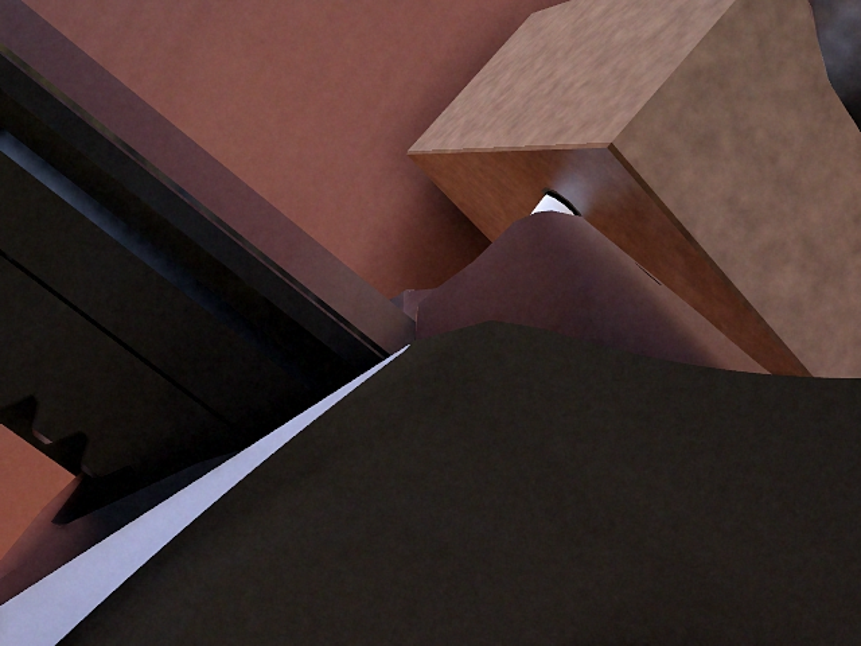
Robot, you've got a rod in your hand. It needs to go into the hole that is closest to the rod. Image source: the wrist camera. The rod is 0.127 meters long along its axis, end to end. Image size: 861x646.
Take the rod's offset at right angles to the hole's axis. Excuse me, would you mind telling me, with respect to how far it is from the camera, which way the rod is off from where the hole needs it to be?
Too near the camera

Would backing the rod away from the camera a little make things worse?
No

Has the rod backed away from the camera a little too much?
No

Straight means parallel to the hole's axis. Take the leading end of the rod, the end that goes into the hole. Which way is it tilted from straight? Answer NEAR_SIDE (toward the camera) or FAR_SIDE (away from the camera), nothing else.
NEAR_SIDE

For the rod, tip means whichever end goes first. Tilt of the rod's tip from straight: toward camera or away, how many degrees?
Toward, 5°

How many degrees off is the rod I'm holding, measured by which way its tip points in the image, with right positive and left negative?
-4°

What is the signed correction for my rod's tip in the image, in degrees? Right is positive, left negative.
4°

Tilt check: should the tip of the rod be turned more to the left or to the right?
right
